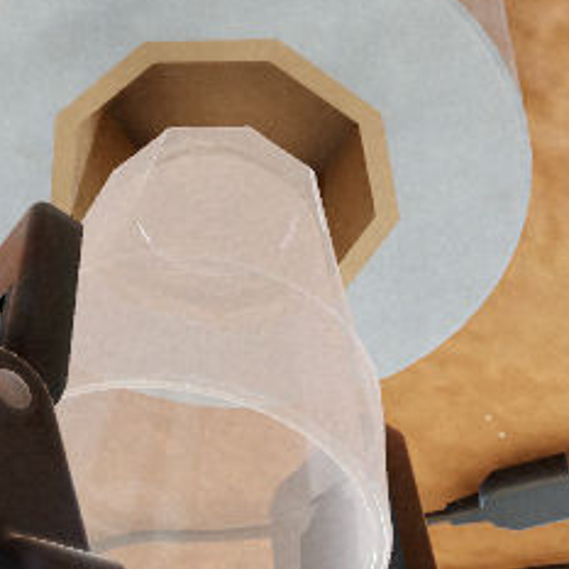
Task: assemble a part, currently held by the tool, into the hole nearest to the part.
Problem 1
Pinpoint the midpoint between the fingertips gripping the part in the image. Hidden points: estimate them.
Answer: (182, 351)

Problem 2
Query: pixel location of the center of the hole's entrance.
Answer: (218, 192)

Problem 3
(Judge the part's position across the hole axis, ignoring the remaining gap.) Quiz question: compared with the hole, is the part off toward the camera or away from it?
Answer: Away from it

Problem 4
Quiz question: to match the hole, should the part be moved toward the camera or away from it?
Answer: Toward it

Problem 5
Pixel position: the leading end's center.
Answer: (215, 212)

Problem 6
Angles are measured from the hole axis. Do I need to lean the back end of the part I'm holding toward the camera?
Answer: Yes.

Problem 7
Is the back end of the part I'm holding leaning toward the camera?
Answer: No.

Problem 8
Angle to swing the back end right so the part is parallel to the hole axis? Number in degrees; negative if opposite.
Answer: 0

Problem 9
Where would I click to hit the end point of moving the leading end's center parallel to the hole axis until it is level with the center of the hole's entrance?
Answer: (216, 202)
